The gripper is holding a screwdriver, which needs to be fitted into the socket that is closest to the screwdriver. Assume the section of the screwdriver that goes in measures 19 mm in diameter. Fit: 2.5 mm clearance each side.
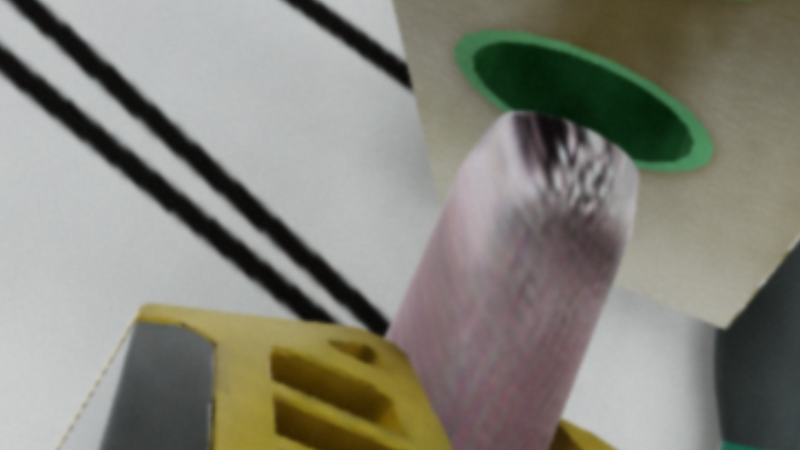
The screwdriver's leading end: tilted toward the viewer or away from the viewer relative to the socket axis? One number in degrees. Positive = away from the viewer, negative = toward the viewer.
-2
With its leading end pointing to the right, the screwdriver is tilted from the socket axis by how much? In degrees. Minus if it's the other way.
-1
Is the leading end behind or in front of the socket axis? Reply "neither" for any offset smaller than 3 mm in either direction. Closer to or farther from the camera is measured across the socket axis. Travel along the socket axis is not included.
Behind
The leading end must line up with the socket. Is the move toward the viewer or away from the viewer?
Toward
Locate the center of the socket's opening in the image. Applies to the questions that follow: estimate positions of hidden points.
[581, 105]
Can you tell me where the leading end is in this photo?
[573, 134]
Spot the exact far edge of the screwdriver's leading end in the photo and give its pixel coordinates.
[564, 153]
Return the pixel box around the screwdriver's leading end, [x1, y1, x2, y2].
[505, 99, 642, 168]
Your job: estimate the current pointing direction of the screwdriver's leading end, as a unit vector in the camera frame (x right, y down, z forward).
[0.38, -0.88, 0.29]
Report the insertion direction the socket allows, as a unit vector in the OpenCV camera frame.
[0.39, -0.86, 0.32]
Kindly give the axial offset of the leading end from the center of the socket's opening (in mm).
2 mm
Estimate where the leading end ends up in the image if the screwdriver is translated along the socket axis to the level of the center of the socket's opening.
[578, 122]
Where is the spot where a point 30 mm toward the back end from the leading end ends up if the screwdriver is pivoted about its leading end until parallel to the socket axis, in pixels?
[457, 401]
